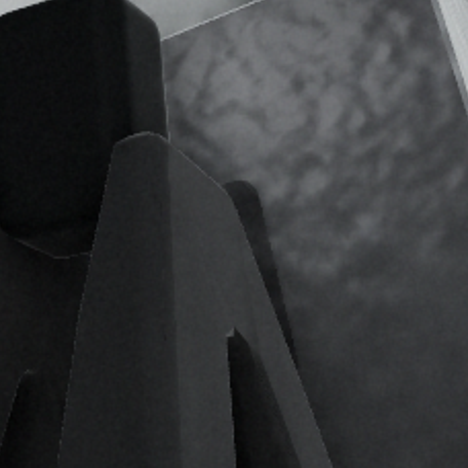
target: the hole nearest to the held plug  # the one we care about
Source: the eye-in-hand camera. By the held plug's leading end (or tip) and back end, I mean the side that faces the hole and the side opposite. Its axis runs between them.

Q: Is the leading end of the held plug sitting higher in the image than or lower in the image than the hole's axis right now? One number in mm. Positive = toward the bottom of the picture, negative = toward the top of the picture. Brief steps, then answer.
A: Leading end at [109, 142], hole at [206, 297]
Gap along the axis ≈ 29.7 mm
Pushed straight in, it lands at [243, 254]
Its miss has a component of 36.0 px toward the top of the picture
Scale that way ≈ 9.74 px/mm
Offset = 36.0 / 9.74 = 3.7 mm
Final answer: -3.7
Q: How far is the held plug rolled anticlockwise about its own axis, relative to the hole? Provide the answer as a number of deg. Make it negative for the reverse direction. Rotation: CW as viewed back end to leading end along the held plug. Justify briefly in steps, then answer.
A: Across its leading end, its midline runs from [101, 37] to [117, 252]
Matched to the hole, that would run from [87, 42] to [133, 247]
So it's rolled about 8° clockwise
Final answer: -8
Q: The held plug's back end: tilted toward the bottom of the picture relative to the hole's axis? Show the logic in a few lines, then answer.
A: Leading end at [109, 142]
10 mm back along its center line: [48, 103]
If it were straight, that would be at [52, 93]
The difference has a component of 8.8 px toward the bottom of the picture
At about 11.8 px/mm, that's 8.8 / 11.8 = 0.7 mm
Its back end leans asin(0.7 / 10) = 4° that way, so its leading end points toward the top of the picture
Final answer: Yes
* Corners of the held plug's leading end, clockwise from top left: [40, 55], [165, 18], [185, 237], [53, 266]
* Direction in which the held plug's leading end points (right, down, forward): [0.51, 0.28, 0.82]
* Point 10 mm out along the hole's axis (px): [164, 266]
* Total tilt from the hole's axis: 5°
